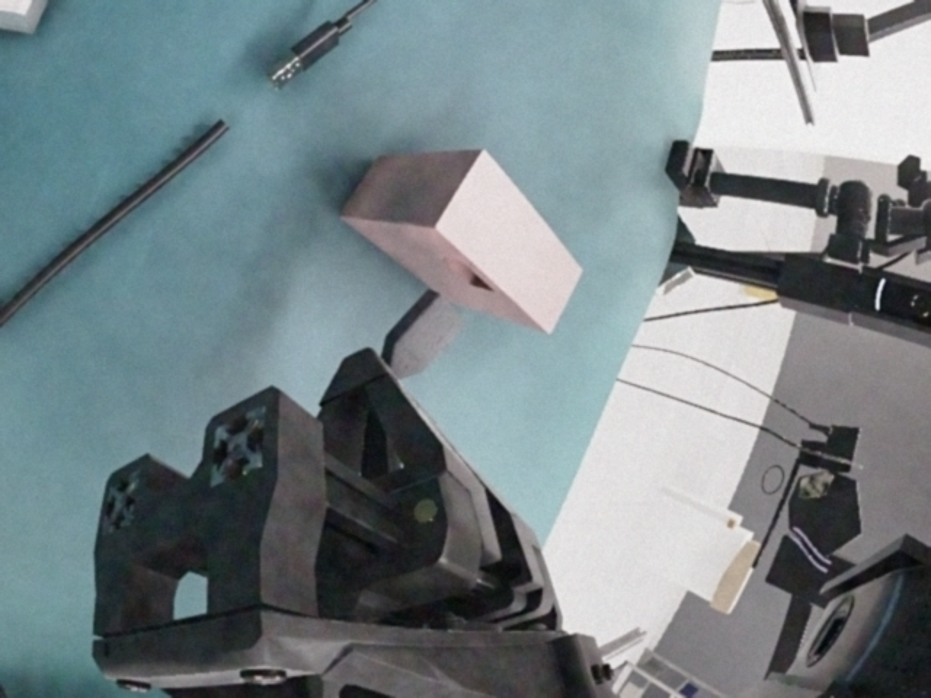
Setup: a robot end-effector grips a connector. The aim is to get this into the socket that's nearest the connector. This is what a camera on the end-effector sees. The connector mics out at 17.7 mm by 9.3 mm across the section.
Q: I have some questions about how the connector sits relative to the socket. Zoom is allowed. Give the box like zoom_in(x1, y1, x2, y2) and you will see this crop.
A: zoom_in(310, 180, 530, 400)
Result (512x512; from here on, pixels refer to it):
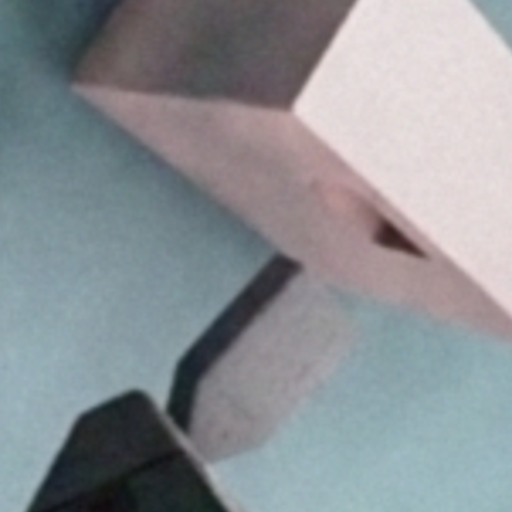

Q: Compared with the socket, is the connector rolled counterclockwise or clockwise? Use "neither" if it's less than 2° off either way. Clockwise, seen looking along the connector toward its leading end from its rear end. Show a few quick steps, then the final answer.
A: Across its leading end, its midline runs from (289, 254) to (354, 328)
Matched to the socket, that would run from (292, 256) to (350, 326)
So it's rolled about 7° counterclockwise
Final answer: counterclockwise

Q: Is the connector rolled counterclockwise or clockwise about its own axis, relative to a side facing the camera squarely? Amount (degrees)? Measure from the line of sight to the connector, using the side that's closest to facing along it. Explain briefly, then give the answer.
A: Across its leading end, its midline runs from (289, 254) to (354, 328)
Square to the camera, that would run from (280, 253) to (364, 331)
So it's rolled about 31° clockwise
Final answer: clockwise, 31°

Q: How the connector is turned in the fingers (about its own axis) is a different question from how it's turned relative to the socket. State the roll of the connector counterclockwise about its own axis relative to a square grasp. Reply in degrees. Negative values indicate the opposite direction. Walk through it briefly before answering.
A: Across its leading end, its midline runs from (289, 254) to (354, 328)
Square in the fingers, that would run from (295, 257) to (348, 324)
So it's rolled about 11° counterclockwise
Final answer: 11

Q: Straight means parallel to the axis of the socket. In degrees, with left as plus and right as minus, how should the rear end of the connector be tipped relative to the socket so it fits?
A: -13°

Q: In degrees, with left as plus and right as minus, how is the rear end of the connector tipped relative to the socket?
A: +13°

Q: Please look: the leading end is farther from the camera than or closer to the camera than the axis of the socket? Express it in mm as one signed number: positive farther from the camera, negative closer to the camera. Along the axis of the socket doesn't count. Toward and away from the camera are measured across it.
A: -3.1

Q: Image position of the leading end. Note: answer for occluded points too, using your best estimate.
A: (322, 292)

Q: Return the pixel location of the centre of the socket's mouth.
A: (365, 218)

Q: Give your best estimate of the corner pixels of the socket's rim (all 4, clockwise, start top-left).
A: (294, 174), (352, 187), (434, 261), (376, 245)

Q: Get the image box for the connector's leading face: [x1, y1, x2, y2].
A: [274, 248, 369, 336]

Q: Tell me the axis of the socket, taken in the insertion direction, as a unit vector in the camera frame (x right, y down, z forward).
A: [0.48, -0.87, 0.11]

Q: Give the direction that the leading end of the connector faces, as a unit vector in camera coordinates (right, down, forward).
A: [0.66, -0.74, 0.14]

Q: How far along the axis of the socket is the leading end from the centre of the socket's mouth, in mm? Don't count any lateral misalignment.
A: 14.2 mm

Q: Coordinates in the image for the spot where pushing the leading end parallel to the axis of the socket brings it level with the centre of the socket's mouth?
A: (367, 213)

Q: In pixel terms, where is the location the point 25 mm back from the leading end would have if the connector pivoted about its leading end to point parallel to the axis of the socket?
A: (241, 436)

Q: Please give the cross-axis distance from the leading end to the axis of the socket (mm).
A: 3.1 mm
